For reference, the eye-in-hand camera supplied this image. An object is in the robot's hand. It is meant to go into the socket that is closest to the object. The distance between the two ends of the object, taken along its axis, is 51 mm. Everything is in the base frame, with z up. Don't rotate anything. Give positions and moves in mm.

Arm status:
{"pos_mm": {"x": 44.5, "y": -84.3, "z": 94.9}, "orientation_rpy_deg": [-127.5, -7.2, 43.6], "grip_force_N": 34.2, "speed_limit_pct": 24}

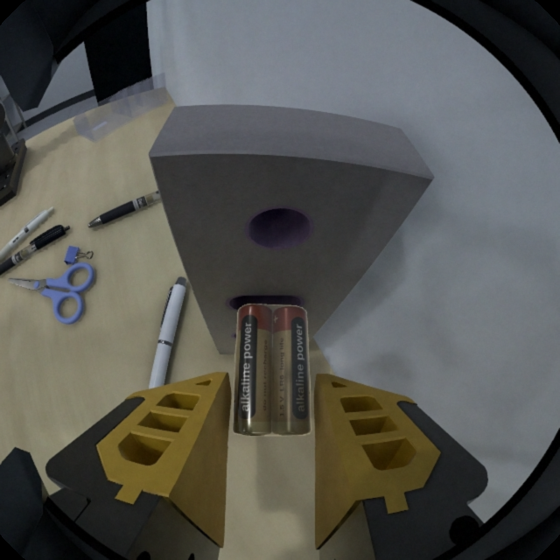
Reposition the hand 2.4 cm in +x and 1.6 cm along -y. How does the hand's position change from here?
{"x": 24.0, "y": -16.0, "z": 0.0}
